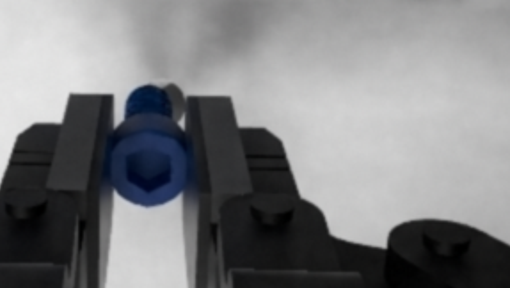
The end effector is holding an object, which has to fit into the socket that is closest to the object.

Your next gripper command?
Tilt the object's tail end 13.2 degrees left and 20.4 degrees up in the image, pivoting on its leading end. Then slide it straight in.
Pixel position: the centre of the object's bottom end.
(148, 105)
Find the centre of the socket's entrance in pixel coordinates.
(161, 104)
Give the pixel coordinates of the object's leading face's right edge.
(171, 103)
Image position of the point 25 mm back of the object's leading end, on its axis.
(148, 161)
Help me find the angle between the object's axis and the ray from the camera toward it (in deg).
19.9 degrees
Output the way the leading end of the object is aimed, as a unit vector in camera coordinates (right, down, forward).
[0.03, -0.34, 0.94]
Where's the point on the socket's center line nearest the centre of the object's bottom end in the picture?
(148, 103)
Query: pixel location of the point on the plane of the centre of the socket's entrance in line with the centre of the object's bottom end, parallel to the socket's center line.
(161, 106)
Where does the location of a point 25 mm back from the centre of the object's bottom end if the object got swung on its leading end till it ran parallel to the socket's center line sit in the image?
(109, 104)
